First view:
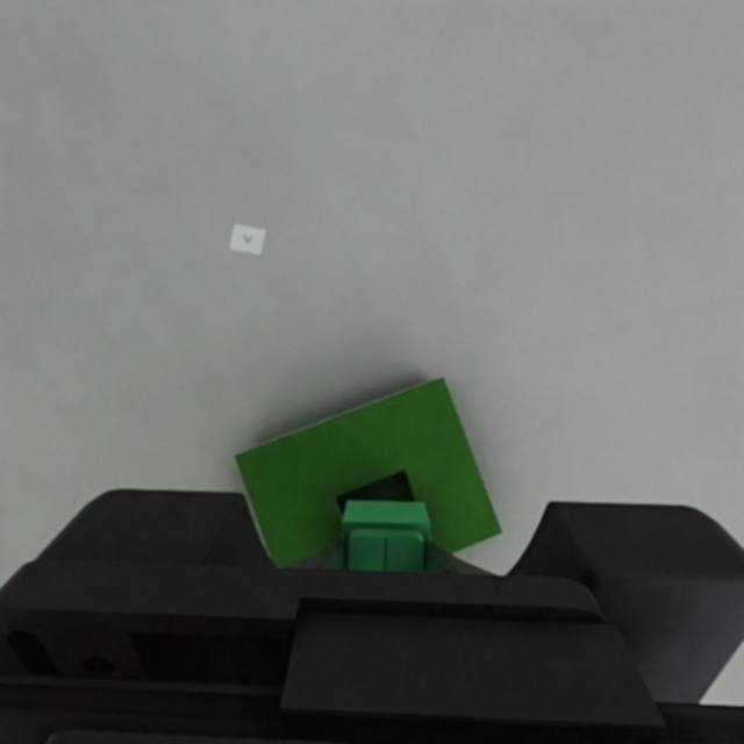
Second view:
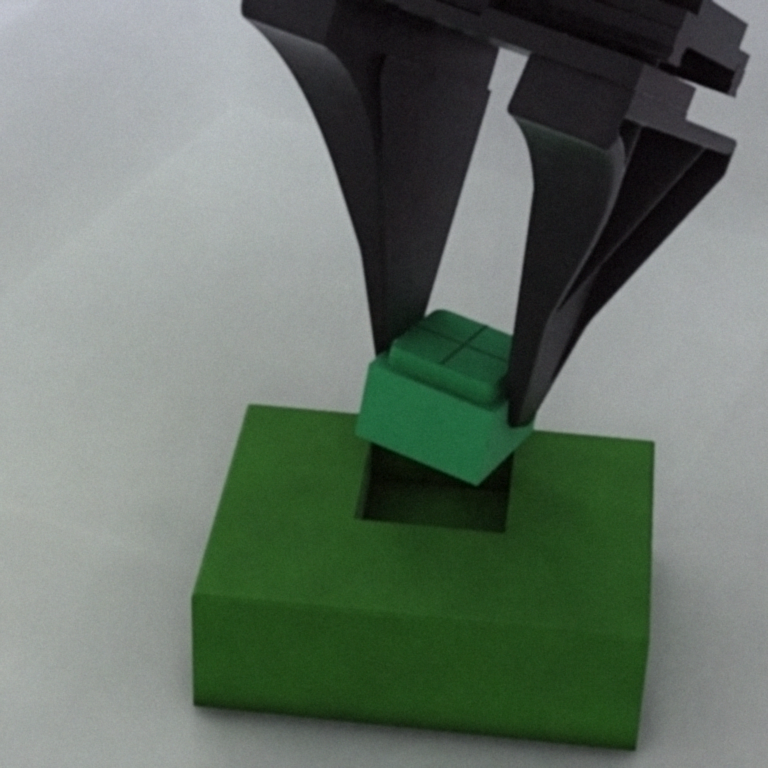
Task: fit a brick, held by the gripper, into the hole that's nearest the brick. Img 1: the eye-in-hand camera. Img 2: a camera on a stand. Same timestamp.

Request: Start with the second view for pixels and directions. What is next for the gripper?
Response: Tilt the brick's tail end 8° left and 5° toward the camera, pivoting on its leading end. Turn it 21° counterclockwise, as seen from its tail end. Shift the brick 1.4 mm left and 3.2 mm toward the camera. Then slide it straight in.
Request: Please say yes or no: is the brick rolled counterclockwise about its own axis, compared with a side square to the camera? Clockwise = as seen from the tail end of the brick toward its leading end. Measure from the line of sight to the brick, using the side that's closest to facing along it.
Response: no
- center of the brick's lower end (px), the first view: [385, 538]
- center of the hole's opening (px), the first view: [382, 520]
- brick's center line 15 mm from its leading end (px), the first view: [385, 558]
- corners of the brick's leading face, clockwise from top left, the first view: [347, 500], [424, 502], [422, 576], [346, 574]
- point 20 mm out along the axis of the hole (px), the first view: [387, 537]
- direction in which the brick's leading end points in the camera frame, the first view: [0.03, -0.07, 1.00]
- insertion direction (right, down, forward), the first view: [-0.06, 0.06, 1.00]
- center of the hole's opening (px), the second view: [436, 481]
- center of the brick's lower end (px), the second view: [445, 433]
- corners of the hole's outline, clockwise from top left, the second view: [371, 432], [515, 445], [504, 533], [353, 518]
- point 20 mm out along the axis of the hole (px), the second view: [440, 411]
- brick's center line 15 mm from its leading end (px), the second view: [457, 378]
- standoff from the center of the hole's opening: 11.7 mm
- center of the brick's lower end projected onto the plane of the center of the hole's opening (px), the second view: [442, 473]
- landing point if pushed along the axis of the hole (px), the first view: [382, 528]
